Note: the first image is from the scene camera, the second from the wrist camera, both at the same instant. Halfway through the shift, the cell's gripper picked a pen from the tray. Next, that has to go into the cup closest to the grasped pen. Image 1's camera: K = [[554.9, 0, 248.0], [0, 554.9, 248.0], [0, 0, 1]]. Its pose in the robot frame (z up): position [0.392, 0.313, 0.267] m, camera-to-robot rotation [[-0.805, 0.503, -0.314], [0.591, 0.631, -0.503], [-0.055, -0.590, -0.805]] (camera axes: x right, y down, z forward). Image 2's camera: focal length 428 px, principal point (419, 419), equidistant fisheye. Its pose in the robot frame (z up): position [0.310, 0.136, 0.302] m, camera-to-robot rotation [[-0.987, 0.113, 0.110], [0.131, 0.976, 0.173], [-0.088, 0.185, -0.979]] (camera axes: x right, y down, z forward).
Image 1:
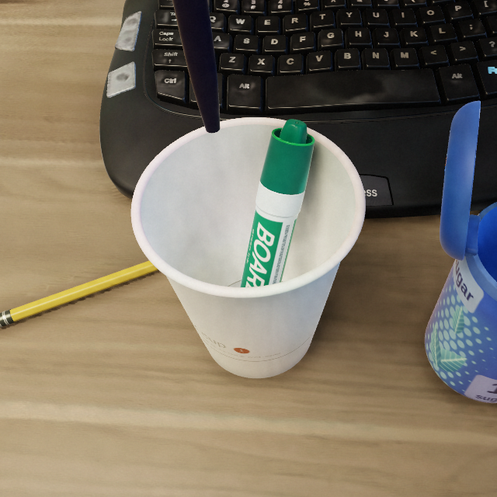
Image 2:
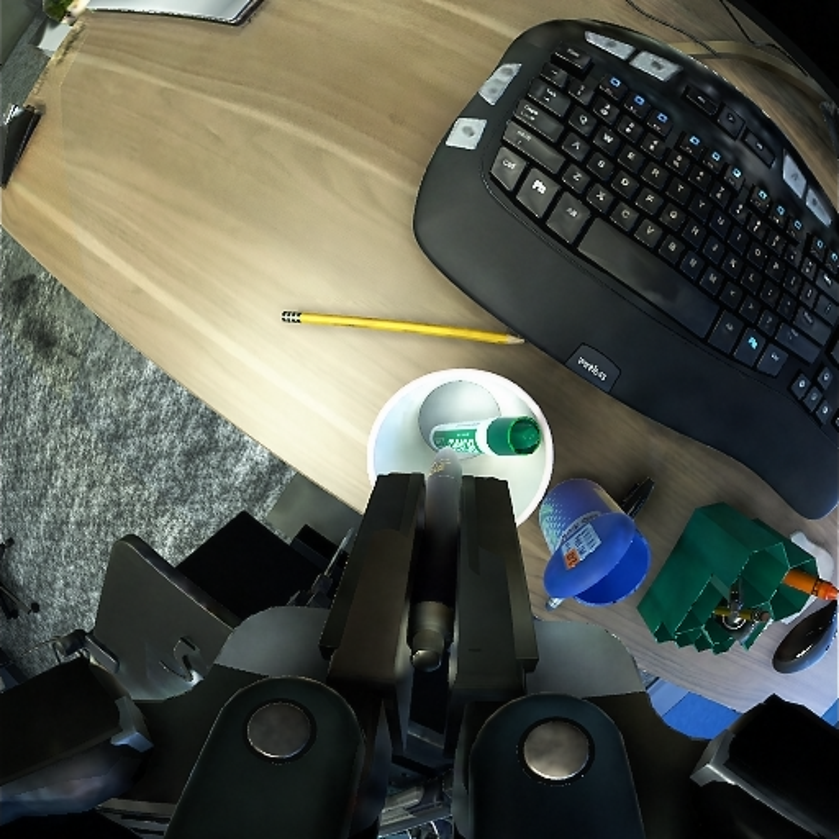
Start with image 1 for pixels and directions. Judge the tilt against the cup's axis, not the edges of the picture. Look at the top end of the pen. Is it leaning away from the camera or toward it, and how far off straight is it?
Away from the camera, 6 degrees
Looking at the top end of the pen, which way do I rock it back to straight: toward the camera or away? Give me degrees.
Toward the camera, 6°
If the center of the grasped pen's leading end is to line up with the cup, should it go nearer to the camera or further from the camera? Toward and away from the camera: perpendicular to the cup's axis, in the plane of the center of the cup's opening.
Nearer
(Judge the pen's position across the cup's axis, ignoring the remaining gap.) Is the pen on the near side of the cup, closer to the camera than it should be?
No
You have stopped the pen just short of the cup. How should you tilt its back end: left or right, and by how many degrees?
Right, 2°
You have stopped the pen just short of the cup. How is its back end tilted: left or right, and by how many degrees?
Left, 2°
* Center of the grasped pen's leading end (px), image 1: (213, 128)
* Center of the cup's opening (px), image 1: (247, 195)
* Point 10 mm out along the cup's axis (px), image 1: (246, 177)
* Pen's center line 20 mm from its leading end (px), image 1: (203, 77)
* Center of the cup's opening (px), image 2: (460, 462)
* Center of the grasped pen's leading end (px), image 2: (447, 452)
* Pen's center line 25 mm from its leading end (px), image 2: (446, 463)
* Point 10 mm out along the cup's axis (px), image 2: (460, 469)
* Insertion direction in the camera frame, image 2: [0.09, -0.19, 0.98]
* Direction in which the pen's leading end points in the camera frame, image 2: [0.08, -0.08, 0.99]
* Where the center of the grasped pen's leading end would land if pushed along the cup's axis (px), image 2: (449, 437)
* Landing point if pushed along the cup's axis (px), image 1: (220, 181)
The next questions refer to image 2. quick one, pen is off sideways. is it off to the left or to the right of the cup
to the left
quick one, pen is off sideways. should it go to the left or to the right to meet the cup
to the right
